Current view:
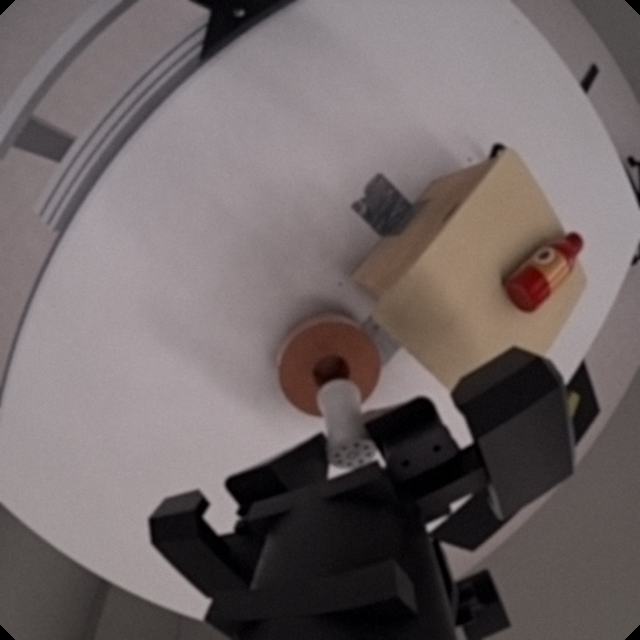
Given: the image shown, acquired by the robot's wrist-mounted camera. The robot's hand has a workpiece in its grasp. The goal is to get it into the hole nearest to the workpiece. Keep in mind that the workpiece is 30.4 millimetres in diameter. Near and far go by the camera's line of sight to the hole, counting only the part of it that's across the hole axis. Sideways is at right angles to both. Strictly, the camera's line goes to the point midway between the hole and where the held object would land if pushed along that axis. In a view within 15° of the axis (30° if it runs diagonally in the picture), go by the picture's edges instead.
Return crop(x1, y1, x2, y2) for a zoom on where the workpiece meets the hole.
crop(230, 330, 410, 510)
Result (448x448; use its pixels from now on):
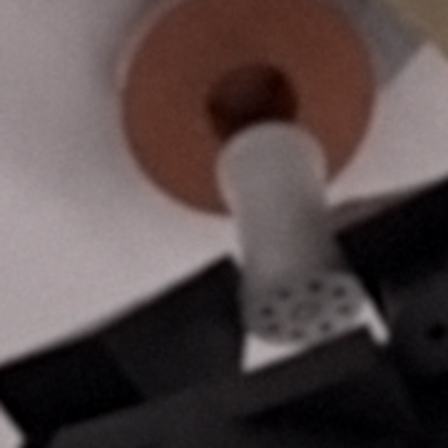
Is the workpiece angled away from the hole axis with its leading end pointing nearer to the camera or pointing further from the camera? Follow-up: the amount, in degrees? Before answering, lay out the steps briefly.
If it were straight, the workpiece would be seen about 30° from end-on
It's seen about 42° from end-on
Its back end leans 42 - 30 = 12° further from the camera, so its leading end points nearer to the camera
Answer: 12° nearer
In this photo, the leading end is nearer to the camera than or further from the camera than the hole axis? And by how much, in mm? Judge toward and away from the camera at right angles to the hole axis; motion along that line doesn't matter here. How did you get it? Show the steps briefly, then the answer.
Leading end at (269, 162), hole at (252, 107)
Gap along the axis ≈ 35.3 mm
Pushed straight in, it lands at (247, 114)
Its miss has a component of 4.4 px further from the camera
Scale that way ≈ 2.72 px/mm
Offset = 4.4 / 2.72 = 1.6 mm
Answer: 1.6 mm further
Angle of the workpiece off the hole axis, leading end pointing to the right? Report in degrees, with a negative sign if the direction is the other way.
8
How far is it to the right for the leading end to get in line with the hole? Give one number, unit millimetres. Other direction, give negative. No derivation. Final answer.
2.5
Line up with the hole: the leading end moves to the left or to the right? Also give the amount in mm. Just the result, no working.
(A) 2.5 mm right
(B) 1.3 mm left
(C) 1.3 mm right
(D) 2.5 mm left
A
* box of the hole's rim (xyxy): [205, 62, 299, 150]
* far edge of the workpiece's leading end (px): (286, 195)
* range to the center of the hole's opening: 25.2 cm
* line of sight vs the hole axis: 25°
